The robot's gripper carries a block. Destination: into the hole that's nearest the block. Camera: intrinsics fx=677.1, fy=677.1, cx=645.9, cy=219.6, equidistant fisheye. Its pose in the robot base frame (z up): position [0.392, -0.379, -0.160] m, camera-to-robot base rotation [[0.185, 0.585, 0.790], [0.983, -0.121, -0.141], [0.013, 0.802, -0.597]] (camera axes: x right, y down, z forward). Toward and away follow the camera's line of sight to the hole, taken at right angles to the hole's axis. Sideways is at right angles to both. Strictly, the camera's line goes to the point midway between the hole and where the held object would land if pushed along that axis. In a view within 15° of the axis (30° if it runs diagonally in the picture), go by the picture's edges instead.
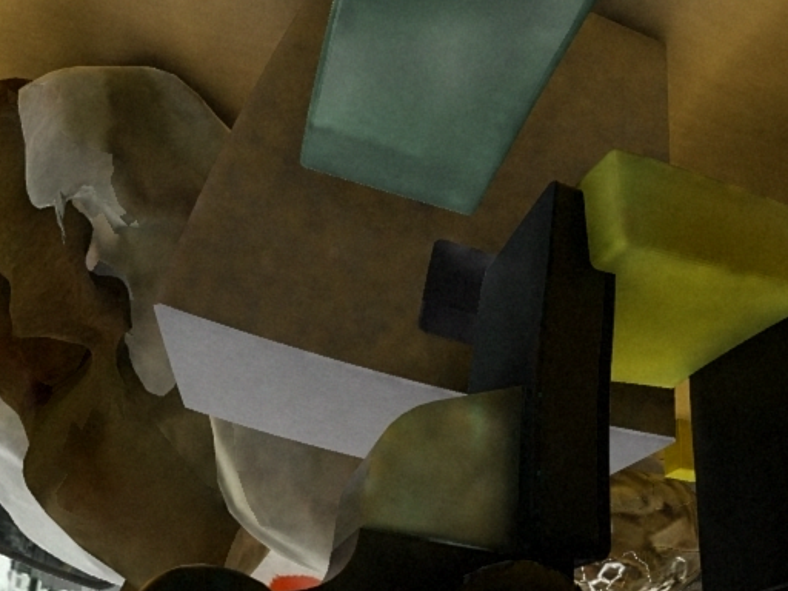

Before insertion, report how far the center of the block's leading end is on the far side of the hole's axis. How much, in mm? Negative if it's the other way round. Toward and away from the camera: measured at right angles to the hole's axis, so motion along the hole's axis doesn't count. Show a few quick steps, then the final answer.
Leading end at (583, 341), hole at (533, 311)
Gap along the axis ≈ 4.8 mm
Pushed straight in, it lands at (569, 354)
Its miss has a component of 6.0 px toward the camera
Scale that way ≈ 5.72 px/mm
Offset = 6.0 / 5.72 = 1.0 mm
Answer: -1.0
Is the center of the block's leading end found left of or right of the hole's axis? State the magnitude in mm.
Right, 8.1 mm
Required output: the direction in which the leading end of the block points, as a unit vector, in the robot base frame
[0.72, -0.69, 0.00]
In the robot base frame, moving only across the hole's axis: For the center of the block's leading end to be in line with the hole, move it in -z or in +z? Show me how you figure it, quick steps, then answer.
Move right ≈ -8.1 mm, along [0.53, 0.63, 0.57]
Move away from the camera ≈ 1.1 mm, along [0.37, 0.44, -0.82]
z: -8.1 × 0.57 + 1.1 × -0.82 = -5.5 mm
Answer: -z
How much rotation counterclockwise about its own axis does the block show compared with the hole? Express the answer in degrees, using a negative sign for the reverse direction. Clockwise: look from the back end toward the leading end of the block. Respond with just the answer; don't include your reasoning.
7
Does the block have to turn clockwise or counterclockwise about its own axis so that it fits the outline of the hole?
Clockwise
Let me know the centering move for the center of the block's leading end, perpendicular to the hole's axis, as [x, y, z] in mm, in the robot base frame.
[-3.9, -4.6, -5.5]
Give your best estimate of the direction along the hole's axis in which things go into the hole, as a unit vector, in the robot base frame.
[0.77, -0.64, 0.00]
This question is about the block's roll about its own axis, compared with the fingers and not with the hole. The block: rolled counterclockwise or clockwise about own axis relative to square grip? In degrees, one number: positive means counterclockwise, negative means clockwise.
7
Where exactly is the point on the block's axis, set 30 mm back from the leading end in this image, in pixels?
(716, 236)
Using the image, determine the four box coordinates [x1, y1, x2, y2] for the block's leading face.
[487, 283, 671, 391]
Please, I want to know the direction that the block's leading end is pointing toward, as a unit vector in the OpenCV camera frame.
[-0.54, 0.50, 0.67]
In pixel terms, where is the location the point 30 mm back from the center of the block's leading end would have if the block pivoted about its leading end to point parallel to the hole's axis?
(701, 229)
